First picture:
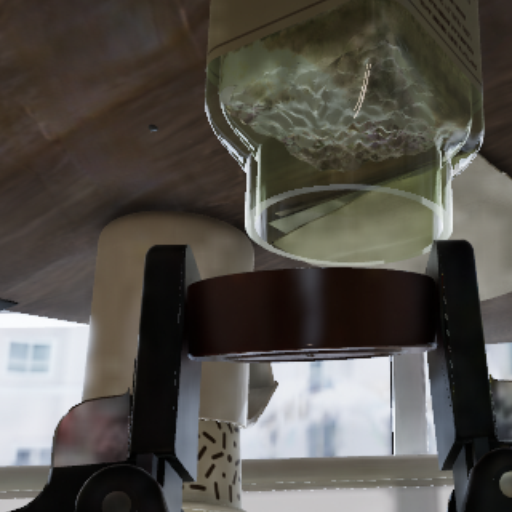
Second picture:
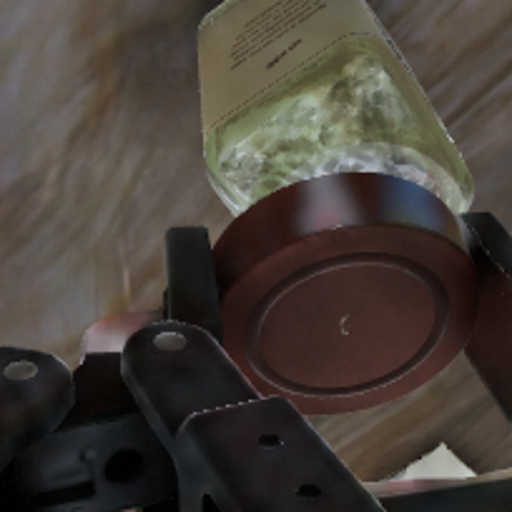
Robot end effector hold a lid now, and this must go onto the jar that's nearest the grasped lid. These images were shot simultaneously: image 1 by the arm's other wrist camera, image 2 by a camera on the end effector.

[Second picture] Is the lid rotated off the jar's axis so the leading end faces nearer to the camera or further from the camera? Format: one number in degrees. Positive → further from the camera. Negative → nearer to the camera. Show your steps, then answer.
If it were straight, the lid would be seen about 35° from end-on
It's seen about 46° from end-on
Its rear end leans 46 - 35 = 11° further from the camera, so its leading end points nearer to the camera
Final answer: -11
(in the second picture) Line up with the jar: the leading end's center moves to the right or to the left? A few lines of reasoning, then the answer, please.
Leading end at (334, 276), jar at (363, 239)
Gap along the axis ≈ 11.2 mm
Pushed straight on, it lands at (325, 241)
Its miss has a component of 36.5 px to the left
Scale that way ≈ 5.64 px/mm
Offset = 36.5 / 5.64 = 6.5 mm
Final answer: right
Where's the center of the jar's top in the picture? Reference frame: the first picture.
(349, 230)
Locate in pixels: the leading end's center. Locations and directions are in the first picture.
(312, 286)
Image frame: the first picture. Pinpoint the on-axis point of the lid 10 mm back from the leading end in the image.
(314, 341)
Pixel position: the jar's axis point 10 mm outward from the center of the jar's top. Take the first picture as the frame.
(349, 281)
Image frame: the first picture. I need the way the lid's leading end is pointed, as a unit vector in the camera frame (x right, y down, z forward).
[-0.05, -0.99, 0.10]
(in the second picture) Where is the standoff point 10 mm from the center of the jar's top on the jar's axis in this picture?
(372, 269)
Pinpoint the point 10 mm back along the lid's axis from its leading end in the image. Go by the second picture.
(345, 319)
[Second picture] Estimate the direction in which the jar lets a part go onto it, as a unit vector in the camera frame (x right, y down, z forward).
[0.00, -0.40, 0.91]
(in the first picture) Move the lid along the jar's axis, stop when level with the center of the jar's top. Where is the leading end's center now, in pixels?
(313, 230)
